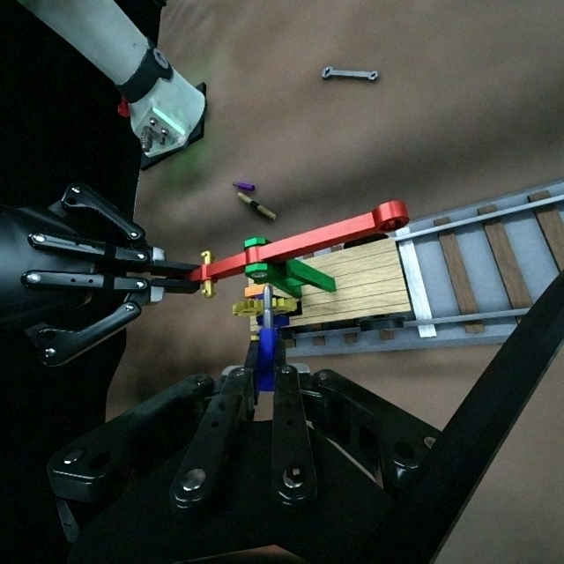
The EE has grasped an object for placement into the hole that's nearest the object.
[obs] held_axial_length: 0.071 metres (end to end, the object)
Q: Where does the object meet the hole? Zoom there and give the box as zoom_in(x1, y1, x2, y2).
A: zoom_in(210, 240, 310, 340)
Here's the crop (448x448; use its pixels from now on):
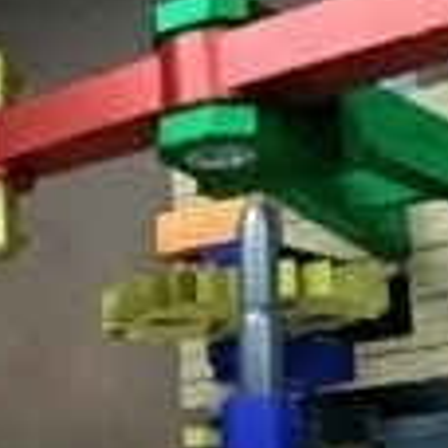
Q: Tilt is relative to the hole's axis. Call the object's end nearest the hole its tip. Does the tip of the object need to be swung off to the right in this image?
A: No.
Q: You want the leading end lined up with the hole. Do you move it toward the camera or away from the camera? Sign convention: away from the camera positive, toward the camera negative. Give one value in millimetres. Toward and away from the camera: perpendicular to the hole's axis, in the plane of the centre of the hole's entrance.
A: +2.7
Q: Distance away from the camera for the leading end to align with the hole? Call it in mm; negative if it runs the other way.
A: +2.7
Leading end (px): x=256, y=206
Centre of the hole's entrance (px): x=221, y=156
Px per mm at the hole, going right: 5.9
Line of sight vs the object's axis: 76 degrees
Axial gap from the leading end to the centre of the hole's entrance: 9.9 mm
